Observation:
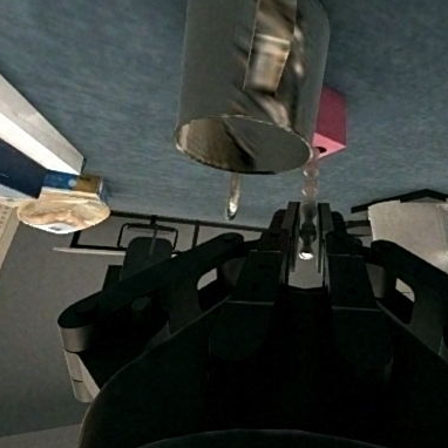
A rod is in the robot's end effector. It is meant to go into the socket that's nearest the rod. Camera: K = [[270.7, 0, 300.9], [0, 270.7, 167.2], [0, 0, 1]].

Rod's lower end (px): [312, 151]
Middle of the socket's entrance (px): [318, 150]
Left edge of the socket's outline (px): [310, 149]
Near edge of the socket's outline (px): [318, 146]
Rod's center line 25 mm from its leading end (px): [311, 178]
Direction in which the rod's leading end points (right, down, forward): [0.07, -0.77, 0.64]
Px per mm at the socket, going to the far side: 0.6
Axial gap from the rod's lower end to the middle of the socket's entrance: 2 mm
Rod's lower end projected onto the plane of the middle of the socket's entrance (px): [312, 148]
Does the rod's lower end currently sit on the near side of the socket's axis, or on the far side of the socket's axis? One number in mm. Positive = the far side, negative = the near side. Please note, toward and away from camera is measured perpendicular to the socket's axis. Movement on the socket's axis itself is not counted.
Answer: -2
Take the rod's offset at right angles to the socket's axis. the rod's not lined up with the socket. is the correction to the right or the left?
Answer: to the right
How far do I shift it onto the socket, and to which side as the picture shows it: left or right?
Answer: 4 mm to the right
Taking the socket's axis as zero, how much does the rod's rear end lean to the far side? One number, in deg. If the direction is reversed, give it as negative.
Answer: -19
